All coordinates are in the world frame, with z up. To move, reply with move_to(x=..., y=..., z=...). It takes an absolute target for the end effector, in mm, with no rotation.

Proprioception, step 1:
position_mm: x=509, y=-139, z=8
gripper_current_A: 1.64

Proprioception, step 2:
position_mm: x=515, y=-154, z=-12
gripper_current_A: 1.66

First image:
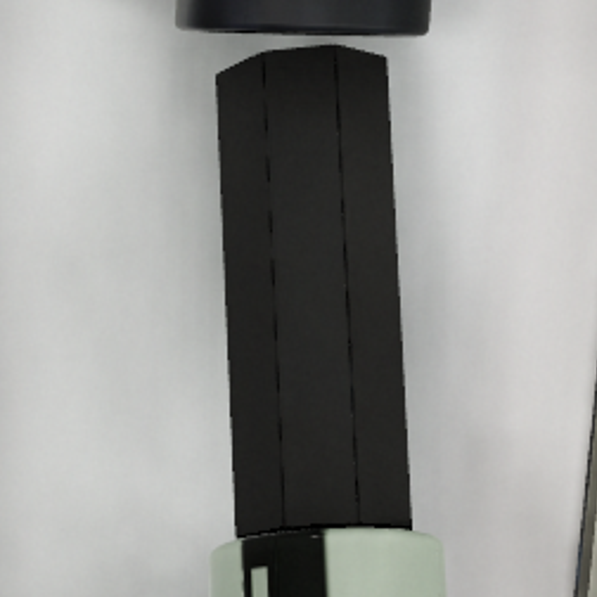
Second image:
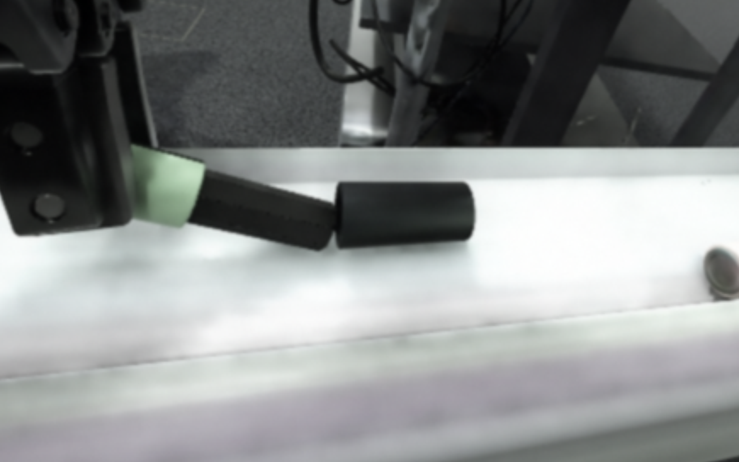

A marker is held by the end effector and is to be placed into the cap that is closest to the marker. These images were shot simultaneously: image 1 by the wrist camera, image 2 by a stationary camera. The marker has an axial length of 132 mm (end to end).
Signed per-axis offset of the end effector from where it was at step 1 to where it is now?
x=6, y=-15, z=-20

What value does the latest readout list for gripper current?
1.66 A
